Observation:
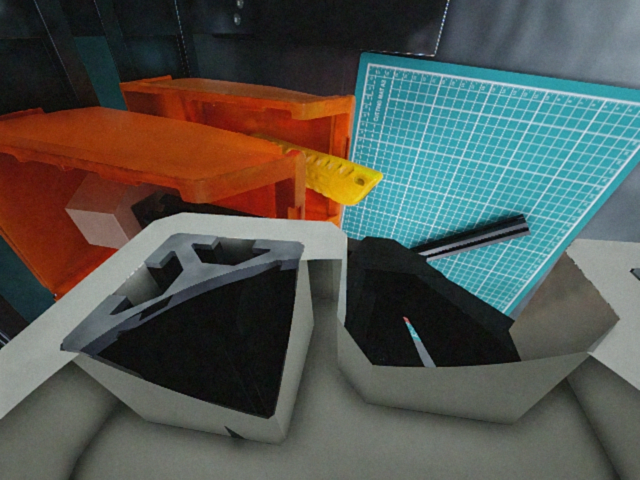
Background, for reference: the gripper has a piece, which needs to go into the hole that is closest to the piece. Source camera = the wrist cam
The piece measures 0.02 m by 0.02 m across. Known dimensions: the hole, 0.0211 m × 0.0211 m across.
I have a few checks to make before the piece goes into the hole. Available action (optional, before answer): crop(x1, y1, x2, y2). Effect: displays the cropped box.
crop(120, 160, 230, 270)
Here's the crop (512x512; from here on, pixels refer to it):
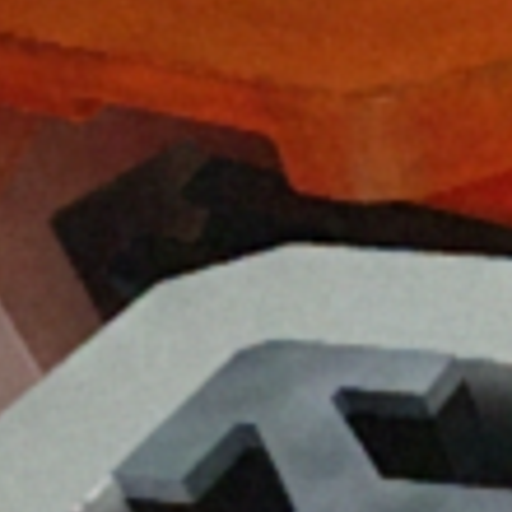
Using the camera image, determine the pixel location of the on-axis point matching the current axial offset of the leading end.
(183, 255)
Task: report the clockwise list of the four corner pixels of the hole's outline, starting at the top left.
(45, 216), (191, 134), (260, 282), (131, 374)
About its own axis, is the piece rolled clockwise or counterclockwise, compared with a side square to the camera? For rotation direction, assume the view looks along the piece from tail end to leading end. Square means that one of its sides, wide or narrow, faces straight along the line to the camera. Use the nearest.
clockwise
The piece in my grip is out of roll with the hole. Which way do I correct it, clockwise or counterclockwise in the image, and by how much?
Clockwise, by 18°.
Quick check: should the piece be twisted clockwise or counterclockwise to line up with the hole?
clockwise
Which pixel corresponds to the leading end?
(209, 266)
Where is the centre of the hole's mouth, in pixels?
(162, 252)
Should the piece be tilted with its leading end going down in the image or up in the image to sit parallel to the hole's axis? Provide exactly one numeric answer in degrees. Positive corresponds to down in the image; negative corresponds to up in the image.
7
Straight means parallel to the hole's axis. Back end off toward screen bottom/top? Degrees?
Toward screen bottom, 7°
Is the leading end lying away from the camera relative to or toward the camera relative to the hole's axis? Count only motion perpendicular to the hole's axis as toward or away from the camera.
away
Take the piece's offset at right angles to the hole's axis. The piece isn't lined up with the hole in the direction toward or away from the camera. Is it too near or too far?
Too far
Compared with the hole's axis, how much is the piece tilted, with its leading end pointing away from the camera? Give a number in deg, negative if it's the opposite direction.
1
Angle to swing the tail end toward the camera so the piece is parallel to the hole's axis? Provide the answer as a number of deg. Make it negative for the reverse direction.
-1
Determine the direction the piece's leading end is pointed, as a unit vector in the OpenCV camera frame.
[-0.92, -0.23, 0.33]
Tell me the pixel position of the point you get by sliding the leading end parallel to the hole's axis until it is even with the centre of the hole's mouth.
(188, 263)
